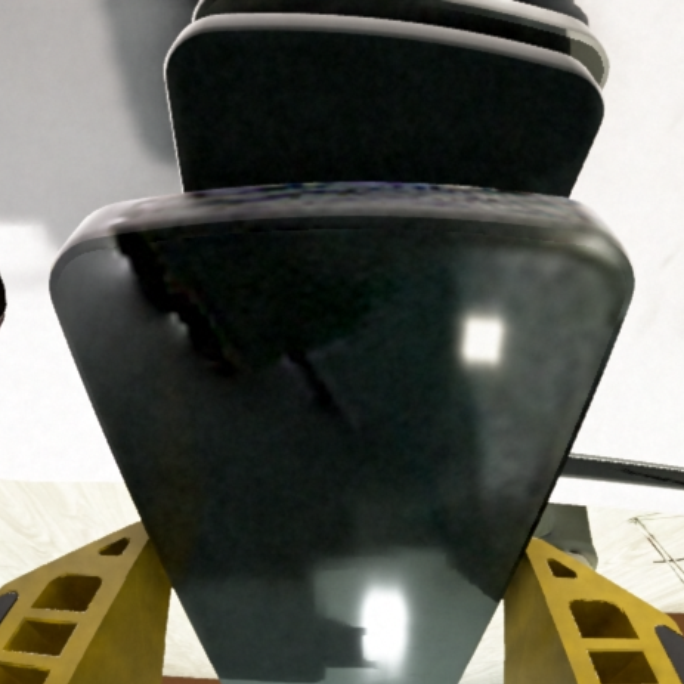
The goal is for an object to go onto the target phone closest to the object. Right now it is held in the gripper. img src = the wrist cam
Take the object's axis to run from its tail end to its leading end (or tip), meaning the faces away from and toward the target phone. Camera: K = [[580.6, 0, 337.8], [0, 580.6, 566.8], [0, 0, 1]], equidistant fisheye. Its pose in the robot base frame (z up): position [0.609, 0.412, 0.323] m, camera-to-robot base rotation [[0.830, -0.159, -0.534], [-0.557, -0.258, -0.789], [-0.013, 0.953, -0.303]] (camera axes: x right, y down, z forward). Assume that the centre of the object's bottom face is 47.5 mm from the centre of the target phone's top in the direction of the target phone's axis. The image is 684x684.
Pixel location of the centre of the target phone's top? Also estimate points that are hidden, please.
(356, 345)

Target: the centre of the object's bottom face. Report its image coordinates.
(338, 531)

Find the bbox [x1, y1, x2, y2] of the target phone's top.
[155, 38, 623, 488]

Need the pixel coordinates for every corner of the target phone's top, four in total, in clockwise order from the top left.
(155, 38), (623, 85), (435, 488), (237, 480)

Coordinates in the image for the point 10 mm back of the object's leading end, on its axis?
(337, 571)

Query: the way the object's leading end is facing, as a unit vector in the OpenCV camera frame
[0.03, -0.85, 0.52]

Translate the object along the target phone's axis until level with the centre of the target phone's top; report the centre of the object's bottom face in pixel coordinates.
(341, 355)

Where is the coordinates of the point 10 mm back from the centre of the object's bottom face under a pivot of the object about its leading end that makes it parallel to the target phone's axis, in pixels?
(338, 576)

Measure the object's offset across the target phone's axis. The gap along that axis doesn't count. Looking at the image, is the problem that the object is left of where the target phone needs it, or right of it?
It's left of it.

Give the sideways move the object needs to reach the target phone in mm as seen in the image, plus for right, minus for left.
+4 mm

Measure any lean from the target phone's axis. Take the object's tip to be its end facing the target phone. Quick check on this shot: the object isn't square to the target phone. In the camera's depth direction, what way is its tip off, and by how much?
Away from the camera, 14°

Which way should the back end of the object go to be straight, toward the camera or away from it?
Away from the camera, by 14°.

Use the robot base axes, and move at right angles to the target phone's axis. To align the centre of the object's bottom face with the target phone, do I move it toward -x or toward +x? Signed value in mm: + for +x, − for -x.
5

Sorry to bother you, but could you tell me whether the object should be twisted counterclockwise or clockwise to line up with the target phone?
Clockwise

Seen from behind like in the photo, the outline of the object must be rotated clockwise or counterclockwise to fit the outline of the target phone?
clockwise

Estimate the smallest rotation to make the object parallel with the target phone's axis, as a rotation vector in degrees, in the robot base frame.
[12, -7, 0]

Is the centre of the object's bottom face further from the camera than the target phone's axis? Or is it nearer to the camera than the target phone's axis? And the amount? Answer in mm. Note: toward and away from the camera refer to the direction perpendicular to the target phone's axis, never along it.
Further, 4 mm

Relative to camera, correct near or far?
Near

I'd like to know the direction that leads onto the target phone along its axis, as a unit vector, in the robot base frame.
[0.00, 0.00, -1.00]

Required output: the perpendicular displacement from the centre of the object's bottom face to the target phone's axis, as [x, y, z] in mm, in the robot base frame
[5.5, 1.6, 0.0]

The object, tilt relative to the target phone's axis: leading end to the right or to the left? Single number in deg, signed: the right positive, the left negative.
1

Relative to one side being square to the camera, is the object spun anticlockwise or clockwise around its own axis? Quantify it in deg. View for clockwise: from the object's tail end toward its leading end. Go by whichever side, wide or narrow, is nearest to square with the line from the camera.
Anticlockwise, 1 degree
